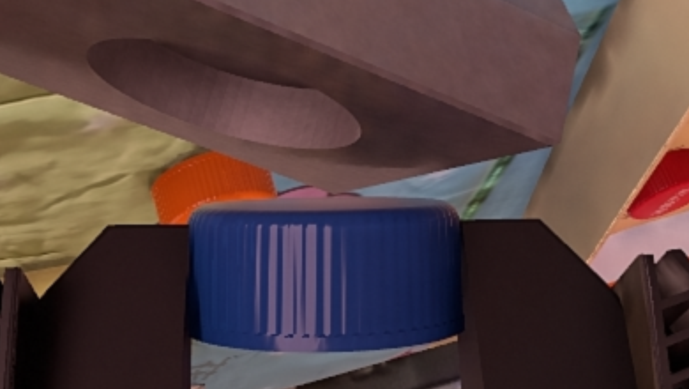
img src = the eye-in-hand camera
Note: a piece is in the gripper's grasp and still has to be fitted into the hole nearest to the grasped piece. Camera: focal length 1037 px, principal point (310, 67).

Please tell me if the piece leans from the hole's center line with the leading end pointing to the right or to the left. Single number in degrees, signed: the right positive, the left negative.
-17

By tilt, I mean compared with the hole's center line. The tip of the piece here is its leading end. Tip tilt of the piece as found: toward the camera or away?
As found, the tip is tilted 14° toward the camera.

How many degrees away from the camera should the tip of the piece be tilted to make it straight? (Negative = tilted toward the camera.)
14°
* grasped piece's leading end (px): (322, 202)
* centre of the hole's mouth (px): (223, 98)
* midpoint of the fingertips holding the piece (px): (324, 232)
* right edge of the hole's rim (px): (359, 137)
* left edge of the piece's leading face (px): (188, 205)
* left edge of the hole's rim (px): (86, 60)
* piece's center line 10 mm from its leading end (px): (324, 290)
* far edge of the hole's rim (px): (220, 133)
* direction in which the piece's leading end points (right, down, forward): [-0.02, -1.00, 0.08]
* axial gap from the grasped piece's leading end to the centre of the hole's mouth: 9 mm
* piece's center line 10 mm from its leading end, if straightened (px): (300, 287)
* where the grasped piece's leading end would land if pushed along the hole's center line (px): (341, 129)
